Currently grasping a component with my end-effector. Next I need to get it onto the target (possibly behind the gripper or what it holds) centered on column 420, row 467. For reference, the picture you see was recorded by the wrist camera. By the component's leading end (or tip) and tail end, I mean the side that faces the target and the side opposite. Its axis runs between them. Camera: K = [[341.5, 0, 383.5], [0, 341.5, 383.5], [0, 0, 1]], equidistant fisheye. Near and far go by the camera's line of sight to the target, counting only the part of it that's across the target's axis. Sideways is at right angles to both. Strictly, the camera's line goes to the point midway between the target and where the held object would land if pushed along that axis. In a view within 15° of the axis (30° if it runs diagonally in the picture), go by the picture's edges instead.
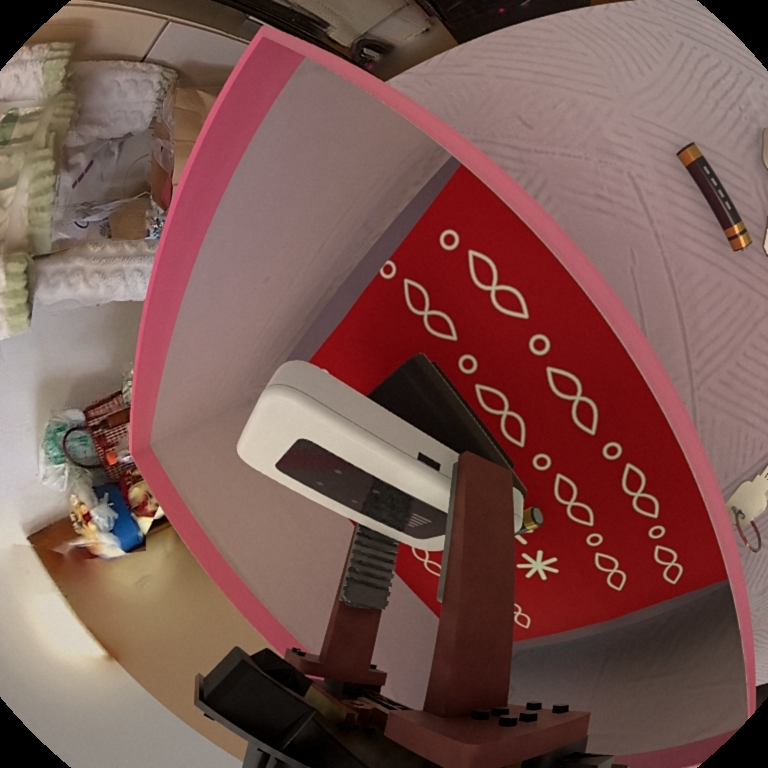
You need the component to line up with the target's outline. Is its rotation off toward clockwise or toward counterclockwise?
It's off toward counterclockwise.
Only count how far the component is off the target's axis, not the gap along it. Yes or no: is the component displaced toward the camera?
Yes
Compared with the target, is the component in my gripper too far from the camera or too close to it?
It's too close to the camera.
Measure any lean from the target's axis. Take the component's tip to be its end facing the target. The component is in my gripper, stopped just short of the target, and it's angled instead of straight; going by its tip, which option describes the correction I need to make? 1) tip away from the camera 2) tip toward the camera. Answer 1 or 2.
1
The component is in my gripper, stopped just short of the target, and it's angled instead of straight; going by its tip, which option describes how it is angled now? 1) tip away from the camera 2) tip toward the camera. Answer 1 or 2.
2
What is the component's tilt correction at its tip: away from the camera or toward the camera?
The tip needs 15° away from the camera.
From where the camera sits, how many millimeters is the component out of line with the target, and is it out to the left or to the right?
11.1 mm, to the left
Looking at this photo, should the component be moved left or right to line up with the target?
It should be moved right.
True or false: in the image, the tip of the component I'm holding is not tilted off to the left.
False
